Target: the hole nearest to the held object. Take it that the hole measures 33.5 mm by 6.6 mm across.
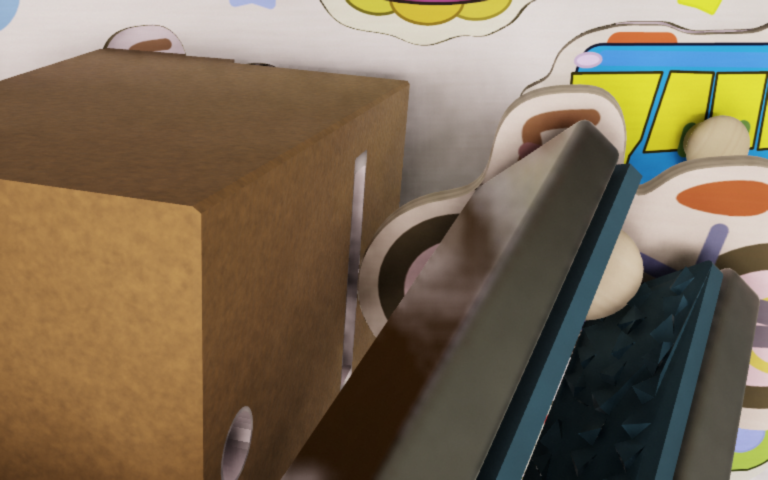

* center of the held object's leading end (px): [359, 276]
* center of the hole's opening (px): [353, 278]
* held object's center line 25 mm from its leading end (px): [532, 305]
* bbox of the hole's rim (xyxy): [341, 163, 365, 387]
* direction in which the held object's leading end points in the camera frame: [-0.98, -0.16, 0.16]
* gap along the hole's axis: 1 mm
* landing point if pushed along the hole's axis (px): [351, 275]
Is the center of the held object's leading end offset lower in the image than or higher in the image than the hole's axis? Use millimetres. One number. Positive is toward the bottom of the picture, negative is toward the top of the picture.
0
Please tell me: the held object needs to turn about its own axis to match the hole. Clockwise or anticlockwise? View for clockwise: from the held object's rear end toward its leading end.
clockwise
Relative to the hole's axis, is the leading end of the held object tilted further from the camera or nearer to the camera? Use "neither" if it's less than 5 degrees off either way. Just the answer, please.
neither
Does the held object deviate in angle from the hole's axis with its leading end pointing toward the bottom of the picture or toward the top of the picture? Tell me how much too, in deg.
1 degree up
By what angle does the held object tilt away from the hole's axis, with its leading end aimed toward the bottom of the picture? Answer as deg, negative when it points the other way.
-1
